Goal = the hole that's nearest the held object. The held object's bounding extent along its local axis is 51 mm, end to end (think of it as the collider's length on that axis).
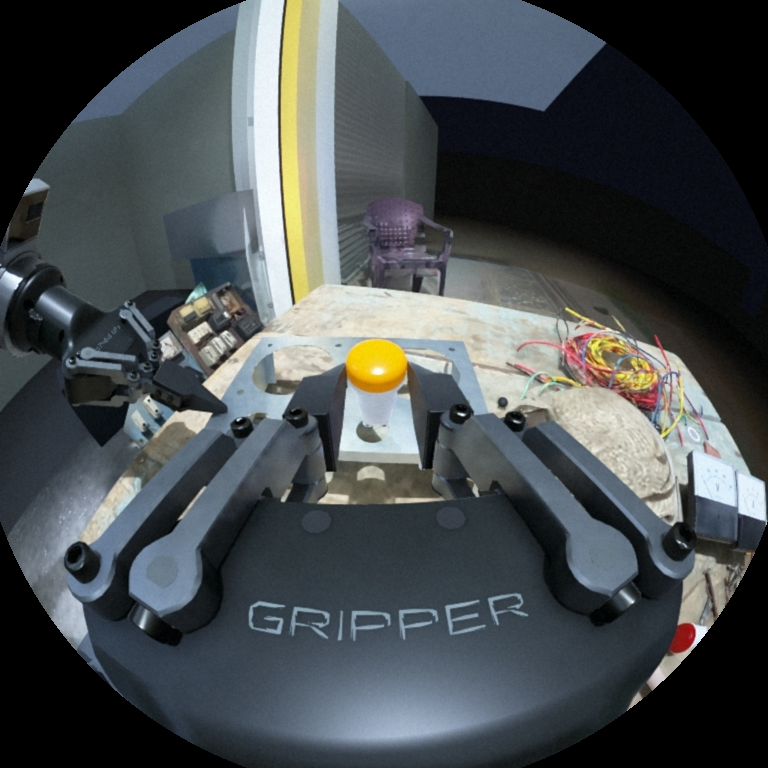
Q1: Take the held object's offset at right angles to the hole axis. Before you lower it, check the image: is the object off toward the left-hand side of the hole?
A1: No
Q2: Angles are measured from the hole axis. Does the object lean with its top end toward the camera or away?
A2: toward
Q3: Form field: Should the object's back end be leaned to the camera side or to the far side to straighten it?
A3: The back end should be leaned 9° to the far side.
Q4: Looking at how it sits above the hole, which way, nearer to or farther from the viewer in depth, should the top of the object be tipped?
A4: Away from the viewer
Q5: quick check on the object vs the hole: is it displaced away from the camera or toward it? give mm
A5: toward the camera, 10.0 mm
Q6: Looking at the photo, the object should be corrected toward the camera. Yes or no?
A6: No
